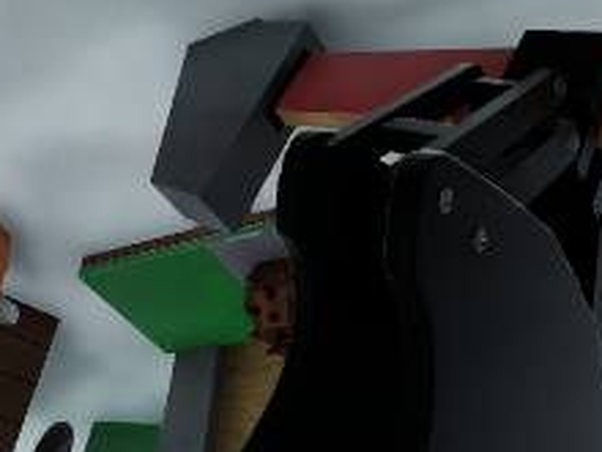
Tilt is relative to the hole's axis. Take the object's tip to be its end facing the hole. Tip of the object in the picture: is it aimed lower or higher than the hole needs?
lower
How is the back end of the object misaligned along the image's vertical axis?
Tilted up
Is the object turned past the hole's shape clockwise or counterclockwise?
clockwise
